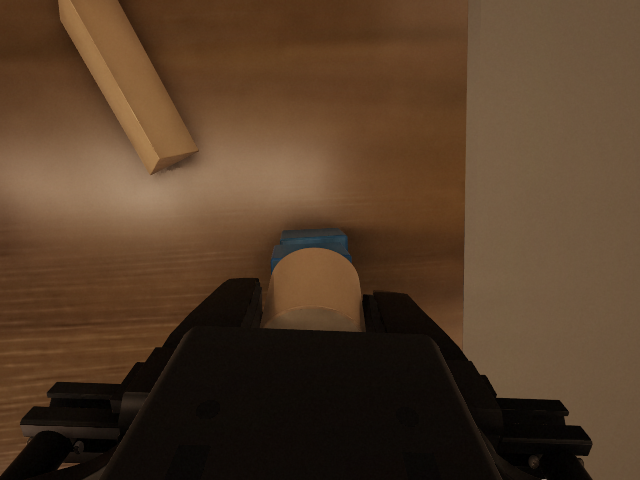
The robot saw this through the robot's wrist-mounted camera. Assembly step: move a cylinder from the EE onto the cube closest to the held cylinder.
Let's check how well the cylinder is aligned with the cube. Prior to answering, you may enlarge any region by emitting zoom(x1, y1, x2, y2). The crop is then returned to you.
zoom(250, 180, 450, 380)
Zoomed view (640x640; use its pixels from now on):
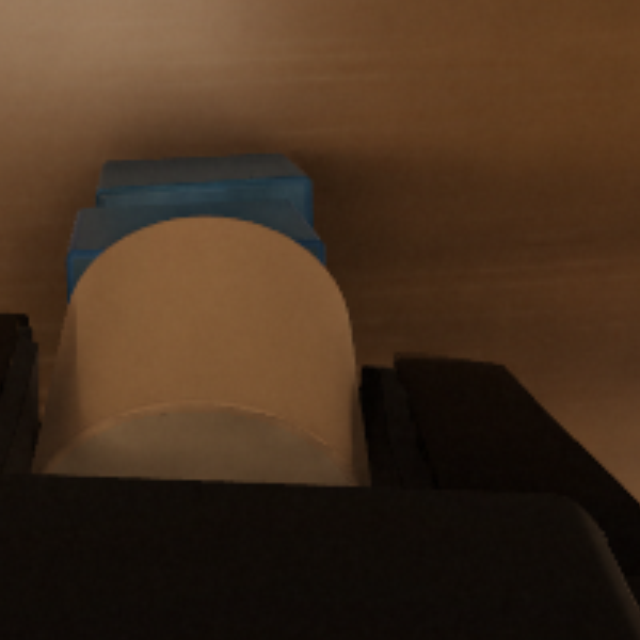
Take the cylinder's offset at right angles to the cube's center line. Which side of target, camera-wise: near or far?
Near.
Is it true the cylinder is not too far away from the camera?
Yes
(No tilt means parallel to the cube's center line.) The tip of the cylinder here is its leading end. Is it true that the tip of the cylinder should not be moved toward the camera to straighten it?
Yes
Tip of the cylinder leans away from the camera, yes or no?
No
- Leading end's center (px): [207, 337]
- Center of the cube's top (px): [199, 368]
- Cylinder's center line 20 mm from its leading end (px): [202, 470]
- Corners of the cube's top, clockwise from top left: [61, 249], [326, 238], [330, 481], [74, 496]
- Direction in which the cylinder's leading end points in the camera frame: [0.01, -0.48, 0.88]
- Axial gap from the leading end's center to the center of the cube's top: 8.6 mm
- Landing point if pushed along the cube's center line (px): [202, 315]
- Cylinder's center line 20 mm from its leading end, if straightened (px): [223, 401]
